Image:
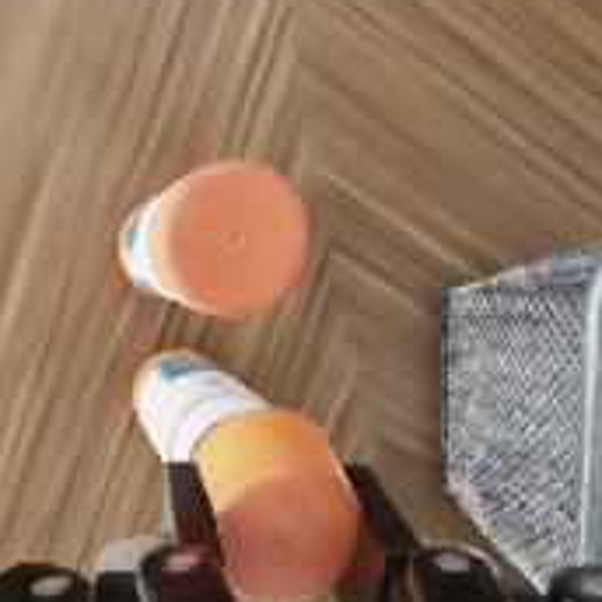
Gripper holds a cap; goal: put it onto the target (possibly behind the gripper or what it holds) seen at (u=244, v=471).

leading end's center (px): x=262, y=473
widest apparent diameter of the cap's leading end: 145 px
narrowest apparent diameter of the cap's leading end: 125 px
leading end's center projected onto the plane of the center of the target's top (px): x=255, y=466
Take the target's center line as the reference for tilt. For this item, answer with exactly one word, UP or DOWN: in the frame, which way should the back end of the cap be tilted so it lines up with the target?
UP
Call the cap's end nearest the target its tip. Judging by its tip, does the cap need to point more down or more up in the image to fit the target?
down
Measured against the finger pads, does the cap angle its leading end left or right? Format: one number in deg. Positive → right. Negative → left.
-1
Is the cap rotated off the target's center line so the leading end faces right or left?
right
